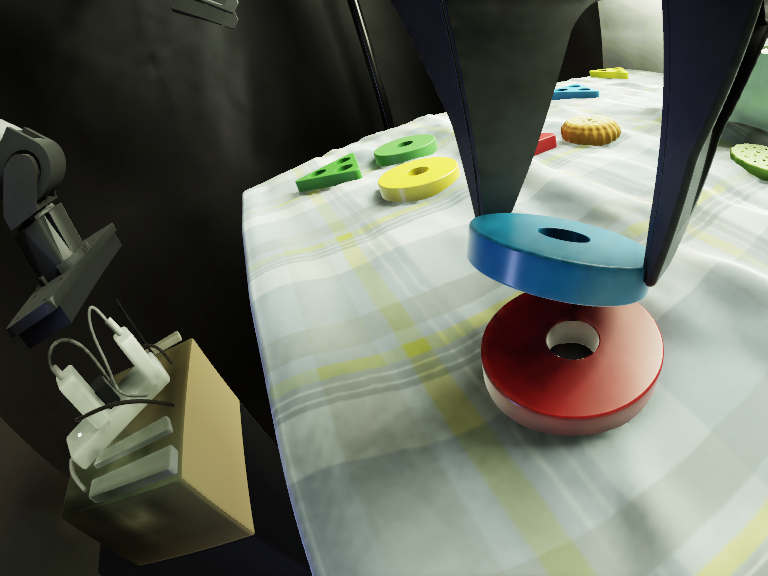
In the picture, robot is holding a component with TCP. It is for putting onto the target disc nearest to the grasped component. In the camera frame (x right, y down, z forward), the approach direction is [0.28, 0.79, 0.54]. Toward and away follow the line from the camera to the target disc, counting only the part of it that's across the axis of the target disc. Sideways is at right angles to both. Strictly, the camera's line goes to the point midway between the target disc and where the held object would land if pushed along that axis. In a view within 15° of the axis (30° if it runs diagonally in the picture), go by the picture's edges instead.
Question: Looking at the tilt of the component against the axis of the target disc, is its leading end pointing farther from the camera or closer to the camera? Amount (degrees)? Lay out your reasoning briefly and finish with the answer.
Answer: If it were straight, the component would be seen about 55° from end-on
It's seen about 74° from end-on
Its rear end leans 74 - 55 = 19° farther from the camera, so its leading end points closer to the camera
=> 19 degrees closer
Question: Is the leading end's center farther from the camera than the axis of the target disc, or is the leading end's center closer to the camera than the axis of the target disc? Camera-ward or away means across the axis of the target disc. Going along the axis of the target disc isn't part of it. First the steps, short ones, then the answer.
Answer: Leading end at (558, 267), target disc at (573, 338)
Gap along the axis ≈ 12.5 mm
Pushed straight on, it lands at (558, 307)
Its miss has a component of 31.0 px farther from the camera
Scale that way ≈ 2.77 px/mm
Offset = 31.0 / 2.77 = 11.2 mm
=> farther
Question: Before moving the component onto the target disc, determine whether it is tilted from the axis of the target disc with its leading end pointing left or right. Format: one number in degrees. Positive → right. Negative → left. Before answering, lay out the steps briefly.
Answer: Leading end at (558, 267)
10 mm back along its center line: (565, 226)
If it were straight, that would be at (556, 230)
The difference has a component of 9.1 px right
At about 4.27 px/mm, that's 9.1 / 4.27 = 2.1 mm
Its rear end leans asin(2.1 / 10) = 12° that way, so its leading end points left
=> -12
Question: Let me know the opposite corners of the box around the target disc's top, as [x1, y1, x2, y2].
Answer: [480, 280, 663, 419]
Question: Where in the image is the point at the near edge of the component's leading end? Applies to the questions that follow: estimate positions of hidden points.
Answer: (564, 303)
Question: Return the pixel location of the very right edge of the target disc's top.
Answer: (664, 339)
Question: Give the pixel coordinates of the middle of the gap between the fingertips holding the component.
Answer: (565, 242)
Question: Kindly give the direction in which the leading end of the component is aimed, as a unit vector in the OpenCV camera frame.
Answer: [-0.04, 0.92, 0.38]
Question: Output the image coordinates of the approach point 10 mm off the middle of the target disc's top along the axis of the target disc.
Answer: (574, 306)
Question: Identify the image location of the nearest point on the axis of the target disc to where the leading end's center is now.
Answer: (574, 297)
